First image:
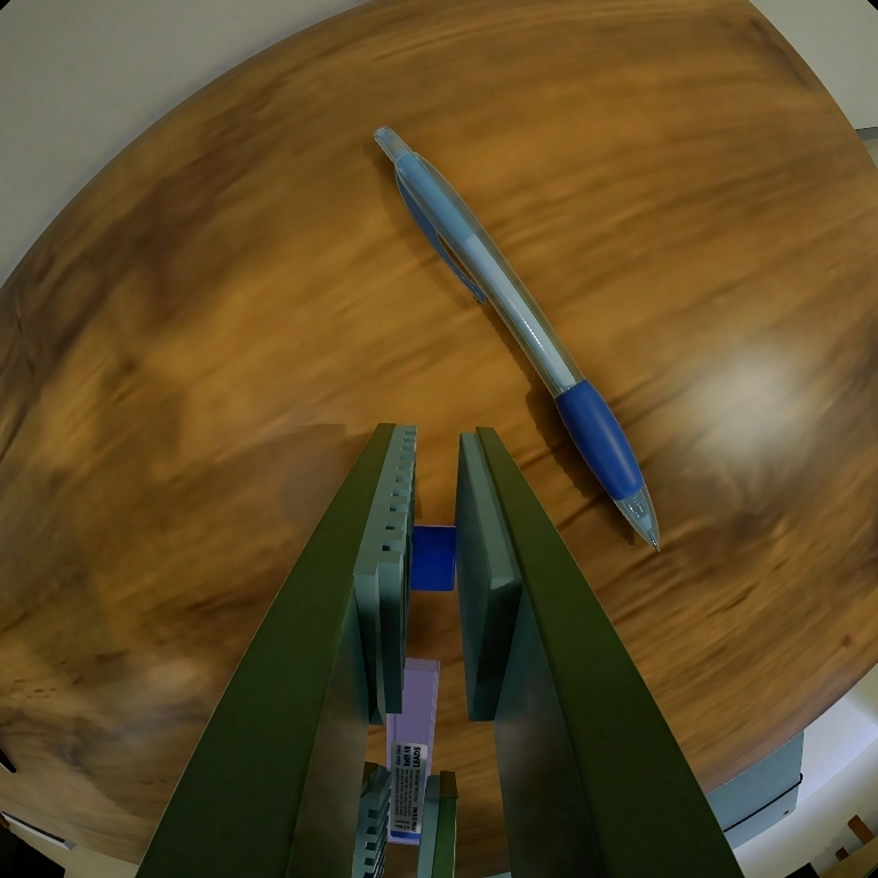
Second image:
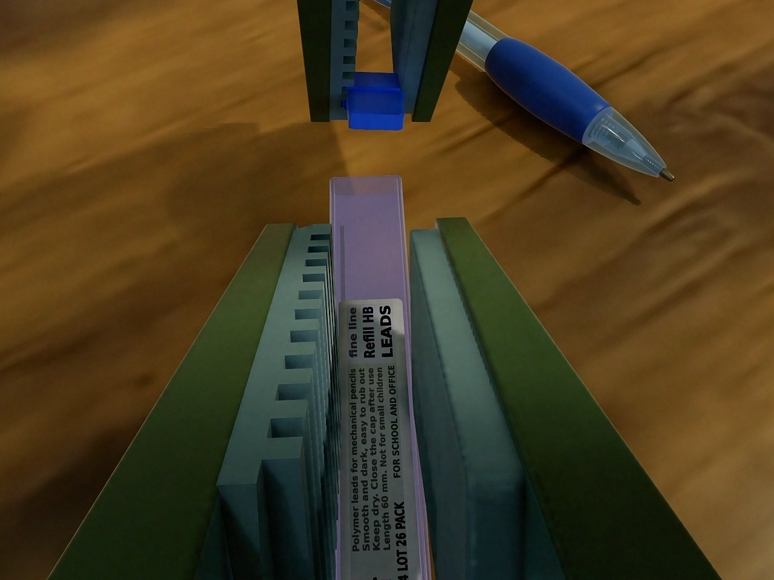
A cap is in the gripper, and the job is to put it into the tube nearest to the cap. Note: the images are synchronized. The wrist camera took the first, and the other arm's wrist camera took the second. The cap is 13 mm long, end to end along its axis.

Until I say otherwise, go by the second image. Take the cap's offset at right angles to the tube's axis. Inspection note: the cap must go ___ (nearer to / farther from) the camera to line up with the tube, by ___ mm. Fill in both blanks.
Nearer to, 3 mm
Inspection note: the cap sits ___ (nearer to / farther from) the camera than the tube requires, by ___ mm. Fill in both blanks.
Farther from, 3 mm
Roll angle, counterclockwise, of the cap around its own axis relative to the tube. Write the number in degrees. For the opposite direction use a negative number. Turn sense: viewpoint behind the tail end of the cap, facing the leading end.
6
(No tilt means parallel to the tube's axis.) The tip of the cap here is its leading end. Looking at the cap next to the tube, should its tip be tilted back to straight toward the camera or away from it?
Its tip should be tilted back away from the camera.
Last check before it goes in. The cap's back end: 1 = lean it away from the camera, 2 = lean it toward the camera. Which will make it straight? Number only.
2
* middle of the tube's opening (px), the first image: [414, 664]
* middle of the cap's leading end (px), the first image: [430, 589]
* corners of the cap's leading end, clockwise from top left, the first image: [406, 586], [452, 587], [454, 591], [406, 590]
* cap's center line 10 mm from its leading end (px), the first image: [432, 539]
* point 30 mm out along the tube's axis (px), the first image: [421, 528]
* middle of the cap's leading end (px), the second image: [376, 122]
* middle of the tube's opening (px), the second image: [365, 186]
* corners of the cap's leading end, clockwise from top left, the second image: [348, 112], [405, 113], [403, 132], [348, 130]
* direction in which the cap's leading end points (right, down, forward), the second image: [0.08, 0.71, -0.70]
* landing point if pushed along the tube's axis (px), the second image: [380, 198]
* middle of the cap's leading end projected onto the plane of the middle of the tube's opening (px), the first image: [425, 657]
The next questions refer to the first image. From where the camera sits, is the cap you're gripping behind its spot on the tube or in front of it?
Behind
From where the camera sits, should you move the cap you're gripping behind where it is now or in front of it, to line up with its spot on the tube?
In front
